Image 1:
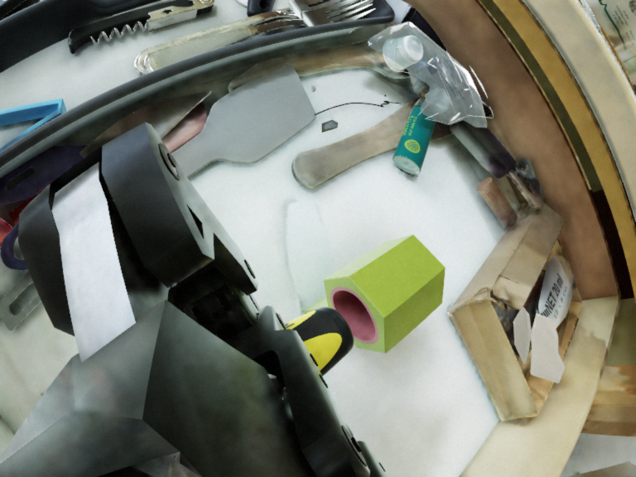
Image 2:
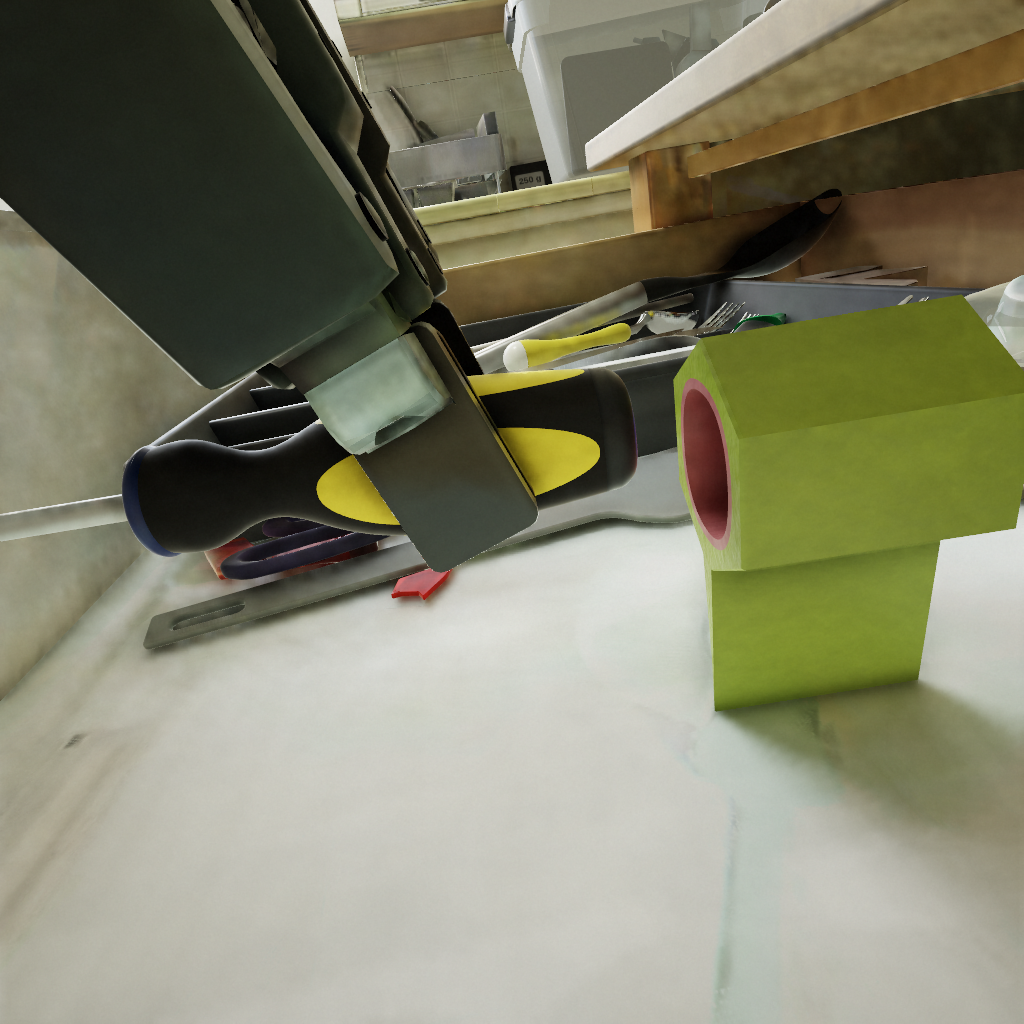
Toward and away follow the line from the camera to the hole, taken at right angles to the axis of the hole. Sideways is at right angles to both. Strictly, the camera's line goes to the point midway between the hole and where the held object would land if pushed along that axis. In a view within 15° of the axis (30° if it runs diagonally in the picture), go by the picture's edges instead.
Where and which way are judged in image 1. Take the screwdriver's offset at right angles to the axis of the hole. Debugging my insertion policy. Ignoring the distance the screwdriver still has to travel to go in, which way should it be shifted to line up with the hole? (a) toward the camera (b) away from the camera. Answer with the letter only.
b
